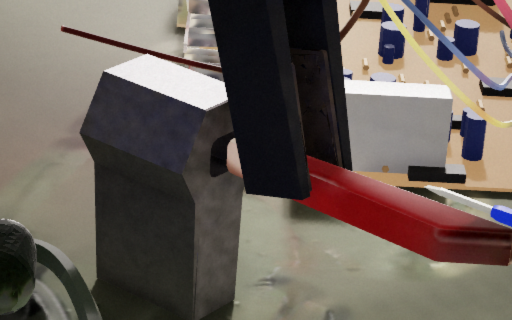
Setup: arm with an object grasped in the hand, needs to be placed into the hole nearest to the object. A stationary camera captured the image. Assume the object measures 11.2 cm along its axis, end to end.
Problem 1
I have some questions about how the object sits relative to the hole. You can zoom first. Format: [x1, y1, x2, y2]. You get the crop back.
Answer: [160, 60, 330, 230]
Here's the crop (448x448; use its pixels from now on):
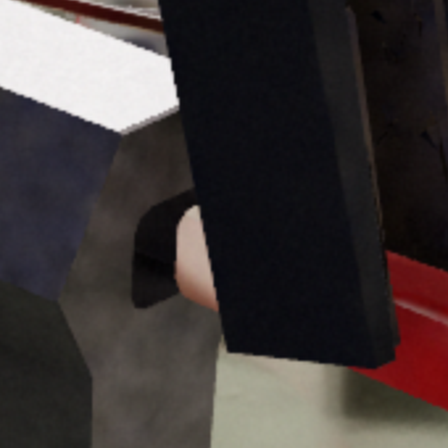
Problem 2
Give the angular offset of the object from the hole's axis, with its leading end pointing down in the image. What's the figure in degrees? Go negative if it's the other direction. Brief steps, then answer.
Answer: Leading end at (189, 242)
30 mm back along its center line: (368, 310)
If it were straight, that would be at (367, 313)
The difference has a component of 3.2 px up in the image
At about 7.67 px/mm, that's 3.2 / 7.67 = 0.4 mm
Its back end leans asin(0.4 / 30) = 1° that way, so its leading end points down in the image
So: 1
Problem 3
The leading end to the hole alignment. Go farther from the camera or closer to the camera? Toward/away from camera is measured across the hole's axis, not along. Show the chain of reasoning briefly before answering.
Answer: Leading end at (189, 242), hole at (170, 248)
Gap along the axis ≈ 1.4 mm
Pushed straight in, it lands at (180, 239)
Its miss has a component of 6.8 px farther from the camera
Scale that way ≈ 4.12 px/mm
Offset = 6.8 / 4.12 = 1.7 mm
So: Closer
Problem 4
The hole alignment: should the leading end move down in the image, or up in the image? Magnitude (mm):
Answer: 1.6 mm down
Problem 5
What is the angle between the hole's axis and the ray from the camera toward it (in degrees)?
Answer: 56
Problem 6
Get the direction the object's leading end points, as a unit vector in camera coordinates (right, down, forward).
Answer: [-0.79, -0.30, 0.54]
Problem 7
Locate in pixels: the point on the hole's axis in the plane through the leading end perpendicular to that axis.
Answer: (178, 251)
